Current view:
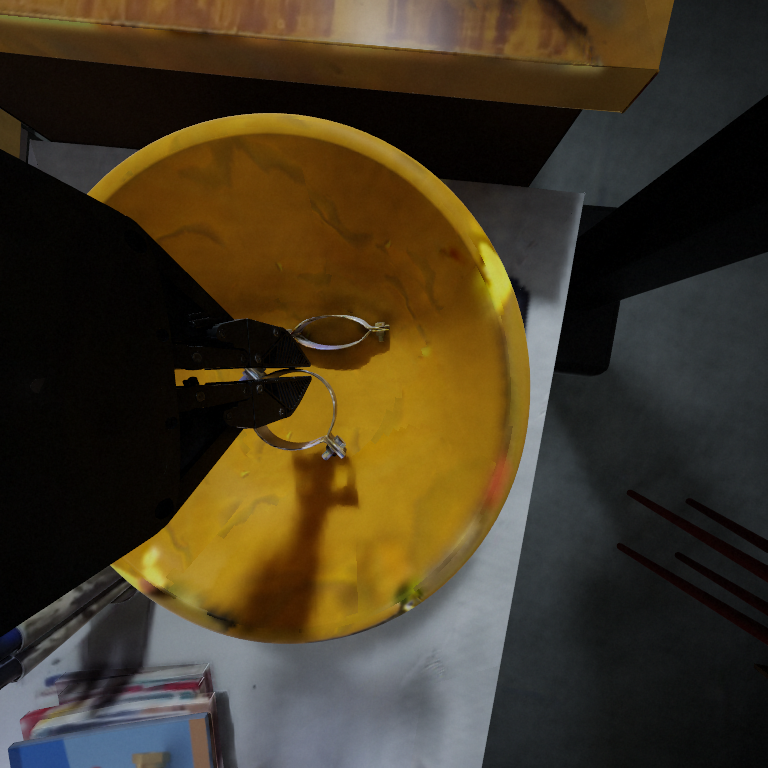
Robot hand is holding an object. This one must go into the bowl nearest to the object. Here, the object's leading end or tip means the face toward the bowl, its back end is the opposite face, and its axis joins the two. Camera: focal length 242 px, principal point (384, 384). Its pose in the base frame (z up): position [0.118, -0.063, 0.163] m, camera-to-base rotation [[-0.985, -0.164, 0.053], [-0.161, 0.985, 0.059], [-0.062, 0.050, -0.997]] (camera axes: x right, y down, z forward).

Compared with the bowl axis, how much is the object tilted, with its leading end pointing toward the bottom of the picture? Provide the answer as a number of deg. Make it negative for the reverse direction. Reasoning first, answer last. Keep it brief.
Leading end at (299, 407)
10 mm back along its center line: (296, 408)
If it were straight, that would be at (294, 409)
The difference has a component of 0.2 px toward the top of the picture
At about 1.27 px/mm, that's 0.2 / 1.27 = 0.2 mm
Its back end leans asin(0.2 / 10) = 1° that way, so its leading end points toward the bottom of the picture
Answer: 1

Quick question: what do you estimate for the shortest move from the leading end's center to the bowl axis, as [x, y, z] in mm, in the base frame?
[22.8, -9.9, 0.0]

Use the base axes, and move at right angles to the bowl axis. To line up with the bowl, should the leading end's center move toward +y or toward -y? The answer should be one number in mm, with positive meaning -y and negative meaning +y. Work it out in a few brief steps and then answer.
Move toward the bottom of the picture ≈ -18.0 mm, along [-0.39, 0.92, 0.00]
Move further from the camera ≈ 17.1 mm, along [0.92, 0.39, 0.00]
y: -18.0 × 0.92 + 17.1 × 0.39 = -9.9 mm
Answer: 9.9

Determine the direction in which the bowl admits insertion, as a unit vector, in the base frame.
[0.00, 0.00, -1.00]

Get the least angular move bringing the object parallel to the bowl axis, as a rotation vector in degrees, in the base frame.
[-5, 9, 0]

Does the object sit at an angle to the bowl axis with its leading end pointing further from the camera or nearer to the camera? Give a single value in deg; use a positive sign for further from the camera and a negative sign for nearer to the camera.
10

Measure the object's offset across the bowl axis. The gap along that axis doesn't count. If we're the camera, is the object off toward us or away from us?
toward us

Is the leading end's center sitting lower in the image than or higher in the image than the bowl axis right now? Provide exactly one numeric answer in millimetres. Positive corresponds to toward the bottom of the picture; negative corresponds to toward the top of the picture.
18.0

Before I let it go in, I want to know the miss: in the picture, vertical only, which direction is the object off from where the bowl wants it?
Down

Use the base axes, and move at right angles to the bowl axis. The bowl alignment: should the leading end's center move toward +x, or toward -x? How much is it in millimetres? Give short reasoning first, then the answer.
Move toward the bottom of the picture ≈ -18.0 mm, along [-0.39, 0.92, 0.00]
Move further from the camera ≈ 17.1 mm, along [0.92, 0.39, 0.00]
x: -18.0 × -0.39 + 17.1 × 0.92 = 22.8 mm
Answer: 22.8 mm +x

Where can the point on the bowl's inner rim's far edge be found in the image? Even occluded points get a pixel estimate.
(103, 433)

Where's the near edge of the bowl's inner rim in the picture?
(473, 342)

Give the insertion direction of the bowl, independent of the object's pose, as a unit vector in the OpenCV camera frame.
[0.06, -0.05, 1.00]

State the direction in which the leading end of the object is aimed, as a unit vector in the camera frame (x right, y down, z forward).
[-0.10, 0.01, 0.99]

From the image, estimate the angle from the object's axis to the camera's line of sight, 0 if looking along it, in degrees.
14

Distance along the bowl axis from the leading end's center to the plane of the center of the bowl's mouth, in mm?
5.3 mm

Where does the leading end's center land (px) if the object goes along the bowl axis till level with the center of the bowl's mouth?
(302, 406)
